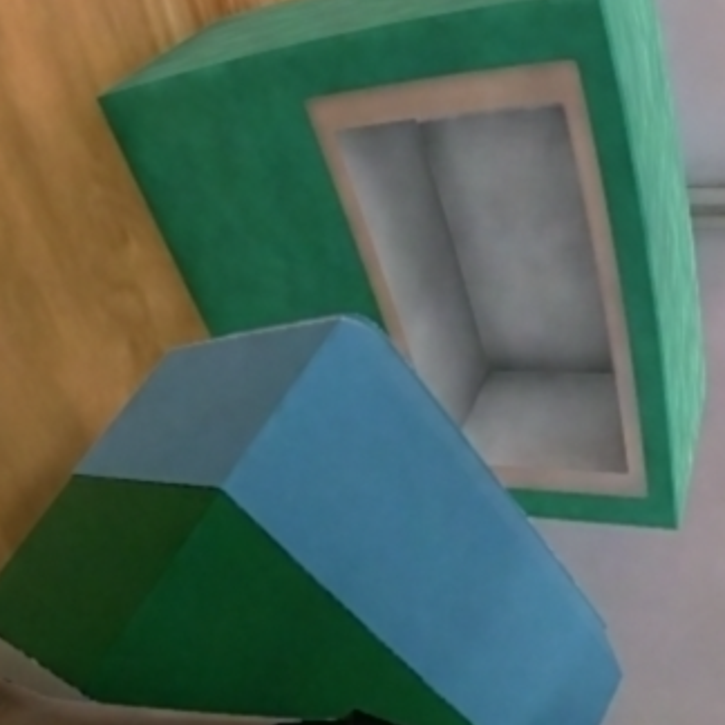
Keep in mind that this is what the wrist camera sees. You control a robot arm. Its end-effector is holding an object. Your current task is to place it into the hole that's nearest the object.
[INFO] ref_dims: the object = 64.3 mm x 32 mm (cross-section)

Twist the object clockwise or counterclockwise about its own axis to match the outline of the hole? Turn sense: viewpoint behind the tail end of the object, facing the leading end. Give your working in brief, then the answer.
Across its leading end, its midline runs from (280, 318) to (537, 620)
Matched to the hole, that would run from (336, 317) to (491, 608)
So it's rolled about 16° counterclockwise
Answer: clockwise

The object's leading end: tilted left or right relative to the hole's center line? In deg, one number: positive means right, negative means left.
4

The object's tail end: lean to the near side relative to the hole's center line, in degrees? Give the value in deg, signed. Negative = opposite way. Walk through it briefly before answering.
If it were straight, the object would be seen about 52° from end-on
It's seen about 65° from end-on
Its tail end leans 65 - 52 = 13° to the far side, so its leading end points to the near side
Answer: -13

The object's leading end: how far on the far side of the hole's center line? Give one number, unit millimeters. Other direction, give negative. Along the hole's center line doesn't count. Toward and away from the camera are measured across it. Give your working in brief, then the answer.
Leading end at (430, 493), hole at (496, 313)
Gap along the axis ≈ 40.3 mm
Pushed straight in, it lands at (518, 306)
Its miss has a component of 15.4 px to the near side
Scale that way ≈ 4.95 px/mm
Offset = 15.4 / 4.95 = 3.1 mm
Answer: -3.1
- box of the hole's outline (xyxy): [332, 101, 629, 474]
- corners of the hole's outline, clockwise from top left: (332, 130), (563, 101), (629, 474), (446, 461)
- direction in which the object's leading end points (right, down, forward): [0.51, -0.75, 0.41]
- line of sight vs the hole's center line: 39°
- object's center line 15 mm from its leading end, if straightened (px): (383, 587)
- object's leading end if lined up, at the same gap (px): (404, 496)
